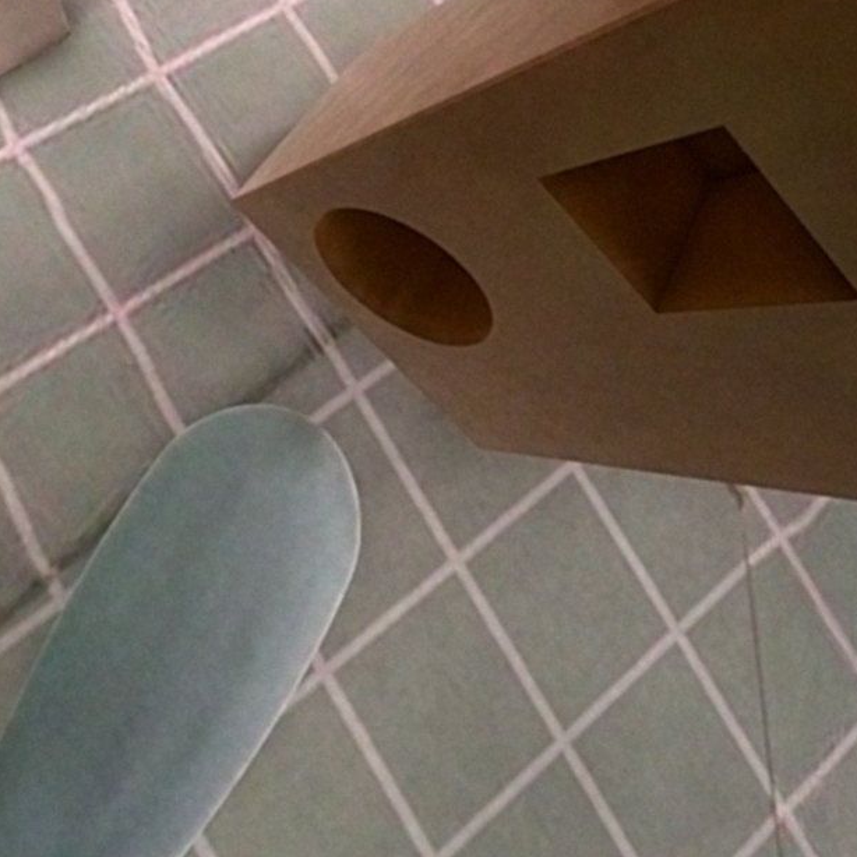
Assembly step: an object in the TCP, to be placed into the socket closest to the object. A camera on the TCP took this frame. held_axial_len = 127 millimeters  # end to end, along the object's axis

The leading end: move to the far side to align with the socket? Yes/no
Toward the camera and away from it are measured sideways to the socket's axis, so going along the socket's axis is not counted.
no
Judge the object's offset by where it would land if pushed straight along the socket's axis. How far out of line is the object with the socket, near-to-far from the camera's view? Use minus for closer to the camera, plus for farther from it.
+6.9 mm
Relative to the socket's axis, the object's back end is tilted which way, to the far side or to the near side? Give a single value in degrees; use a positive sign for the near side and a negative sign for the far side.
-1
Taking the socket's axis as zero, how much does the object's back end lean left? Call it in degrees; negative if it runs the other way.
-3
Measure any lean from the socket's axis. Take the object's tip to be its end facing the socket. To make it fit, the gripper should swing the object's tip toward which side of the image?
Right
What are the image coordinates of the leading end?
(308, 421)
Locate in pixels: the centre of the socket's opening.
(398, 280)
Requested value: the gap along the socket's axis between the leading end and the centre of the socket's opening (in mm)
23.7 mm
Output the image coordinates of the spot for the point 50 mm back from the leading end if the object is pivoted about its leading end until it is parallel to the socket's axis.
(60, 795)
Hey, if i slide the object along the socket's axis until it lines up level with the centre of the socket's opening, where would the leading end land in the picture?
(390, 297)
